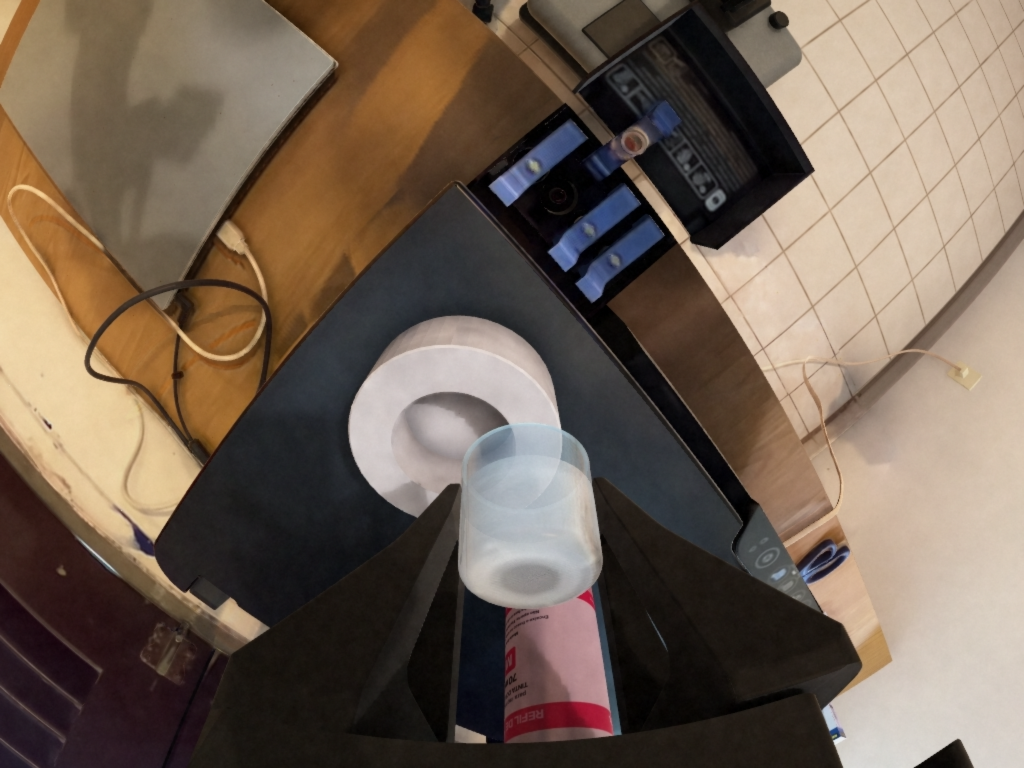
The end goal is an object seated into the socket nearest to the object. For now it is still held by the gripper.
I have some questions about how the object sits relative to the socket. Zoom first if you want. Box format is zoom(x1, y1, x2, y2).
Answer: zoom(330, 260, 720, 650)
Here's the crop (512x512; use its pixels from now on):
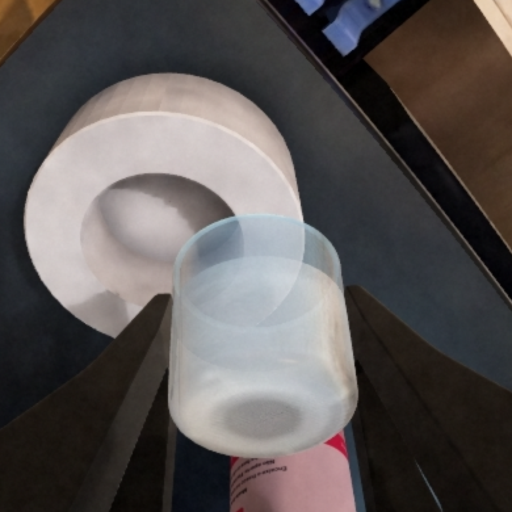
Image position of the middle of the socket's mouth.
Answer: (161, 246)
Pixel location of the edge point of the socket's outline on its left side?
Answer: (80, 239)
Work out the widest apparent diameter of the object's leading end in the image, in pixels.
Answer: 168 px
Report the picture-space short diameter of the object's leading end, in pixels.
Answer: 119 px
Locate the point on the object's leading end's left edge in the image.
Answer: (172, 272)
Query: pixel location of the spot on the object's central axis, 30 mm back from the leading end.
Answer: (263, 395)
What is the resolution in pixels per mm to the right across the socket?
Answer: 4.3
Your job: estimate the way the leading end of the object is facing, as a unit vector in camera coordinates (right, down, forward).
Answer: [-0.01, -0.56, 0.83]
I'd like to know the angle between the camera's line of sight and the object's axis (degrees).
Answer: 44.7°
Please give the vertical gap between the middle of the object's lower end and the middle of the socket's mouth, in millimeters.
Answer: 14 mm
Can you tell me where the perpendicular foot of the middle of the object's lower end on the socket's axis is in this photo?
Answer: (154, 283)
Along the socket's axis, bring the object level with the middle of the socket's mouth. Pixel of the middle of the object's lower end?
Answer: (255, 240)
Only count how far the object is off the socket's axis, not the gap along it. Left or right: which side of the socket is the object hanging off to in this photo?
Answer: right
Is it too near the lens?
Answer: Yes
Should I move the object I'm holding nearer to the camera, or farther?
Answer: I should move it farther.
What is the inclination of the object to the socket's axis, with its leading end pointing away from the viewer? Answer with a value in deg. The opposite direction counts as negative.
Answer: -7.5
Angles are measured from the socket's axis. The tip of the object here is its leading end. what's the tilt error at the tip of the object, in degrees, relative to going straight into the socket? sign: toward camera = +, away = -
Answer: +7.5°
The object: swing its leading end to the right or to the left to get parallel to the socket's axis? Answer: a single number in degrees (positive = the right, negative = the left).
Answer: 1.4
